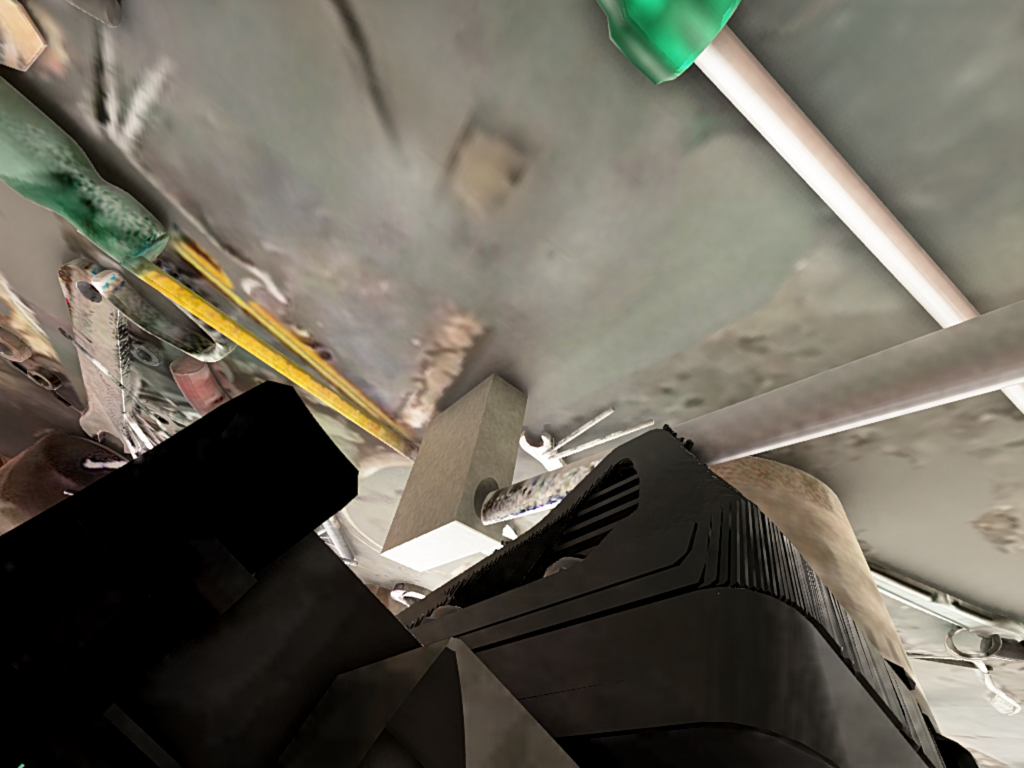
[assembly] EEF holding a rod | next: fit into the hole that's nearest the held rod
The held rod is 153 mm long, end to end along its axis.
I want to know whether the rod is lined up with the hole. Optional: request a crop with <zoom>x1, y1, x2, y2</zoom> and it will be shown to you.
<zoom>450, 450, 600, 600</zoom>
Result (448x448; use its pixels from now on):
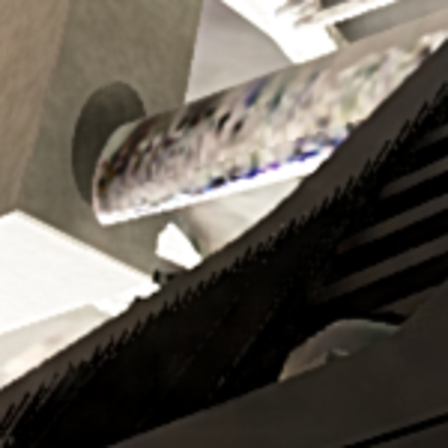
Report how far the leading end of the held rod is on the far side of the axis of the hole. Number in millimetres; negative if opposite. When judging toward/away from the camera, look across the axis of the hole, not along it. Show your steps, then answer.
Leading end at (115, 174), hole at (111, 143)
Gap along the axis ≈ 1.4 mm
Pushed straight in, it lands at (108, 176)
Its miss has a component of 15.0 px nearer to the camera
Scale that way ≈ 6.09 px/mm
Offset = 15.0 / 6.09 = 2.5 mm
Final answer: -2.5
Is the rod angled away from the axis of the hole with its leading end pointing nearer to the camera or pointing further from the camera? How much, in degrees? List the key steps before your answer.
Leading end at (115, 174)
30 mm back along its center line: (265, 127)
If it were straight, that would be at (277, 102)
The difference has a component of 20.0 px nearer to the camera
At about 6.19 px/mm, that's 20.0 / 6.19 = 3.2 mm
Its rear end leans asin(3.2 / 30) = 6° that way, so its leading end points further from the camera
Final answer: further, 6°
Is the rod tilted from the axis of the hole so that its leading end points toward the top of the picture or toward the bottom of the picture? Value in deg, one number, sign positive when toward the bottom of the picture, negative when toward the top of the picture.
-3
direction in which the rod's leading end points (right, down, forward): [-0.58, 0.38, 0.72]
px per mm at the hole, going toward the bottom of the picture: 8.0
